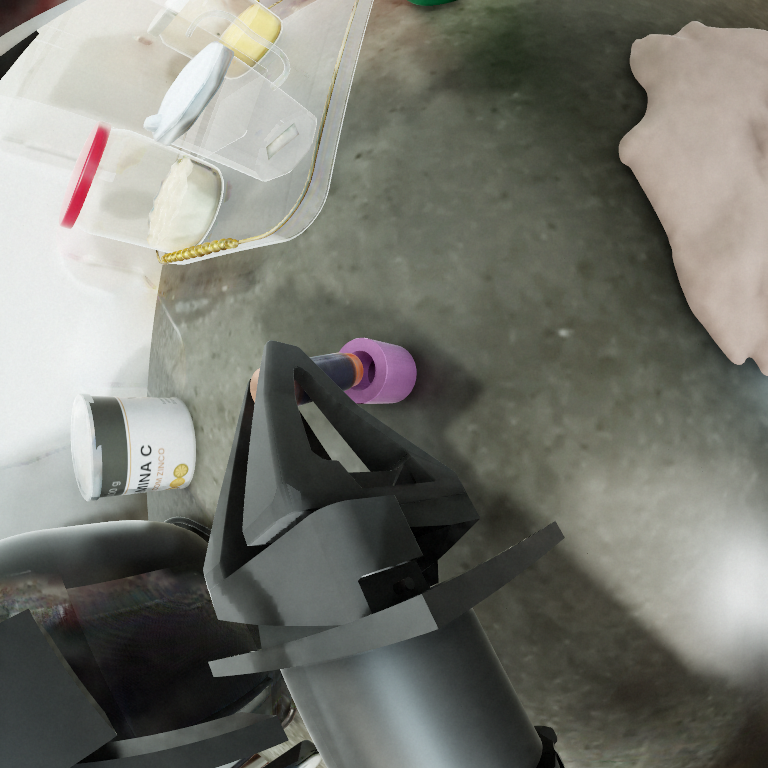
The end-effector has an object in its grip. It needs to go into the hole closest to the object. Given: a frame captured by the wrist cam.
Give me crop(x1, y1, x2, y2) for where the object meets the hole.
crop(240, 280, 410, 450)
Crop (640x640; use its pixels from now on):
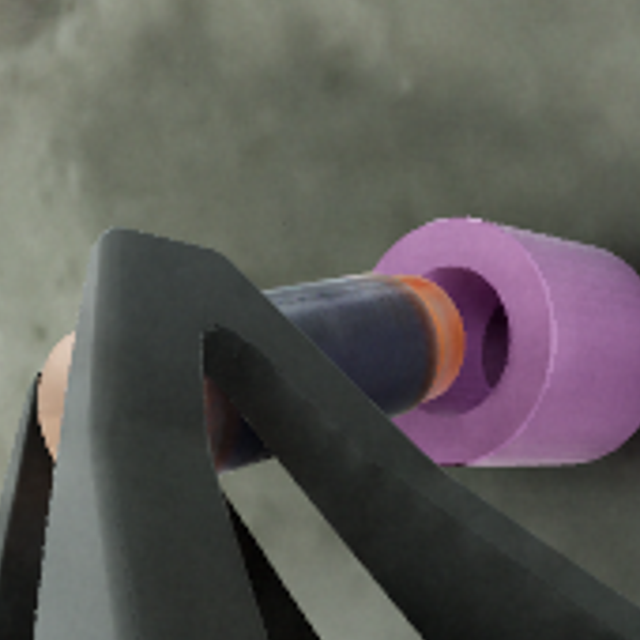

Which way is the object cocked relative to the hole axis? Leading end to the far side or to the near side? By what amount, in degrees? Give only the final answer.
7° to the far side

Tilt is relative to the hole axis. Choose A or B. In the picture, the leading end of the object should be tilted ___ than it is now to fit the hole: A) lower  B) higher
A

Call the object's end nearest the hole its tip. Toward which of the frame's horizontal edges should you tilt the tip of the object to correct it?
Toward the bottom edge

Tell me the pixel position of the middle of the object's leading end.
[410, 338]

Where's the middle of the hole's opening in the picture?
[446, 341]

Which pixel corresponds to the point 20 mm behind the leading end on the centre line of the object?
[320, 360]

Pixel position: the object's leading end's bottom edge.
[409, 401]

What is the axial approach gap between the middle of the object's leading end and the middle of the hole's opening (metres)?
0.0077

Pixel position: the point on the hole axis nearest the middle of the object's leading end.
[411, 337]

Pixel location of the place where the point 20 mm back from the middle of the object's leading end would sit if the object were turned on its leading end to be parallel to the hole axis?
[305, 327]

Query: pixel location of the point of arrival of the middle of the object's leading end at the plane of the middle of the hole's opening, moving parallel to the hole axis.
[446, 341]

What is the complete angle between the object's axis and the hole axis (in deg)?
12
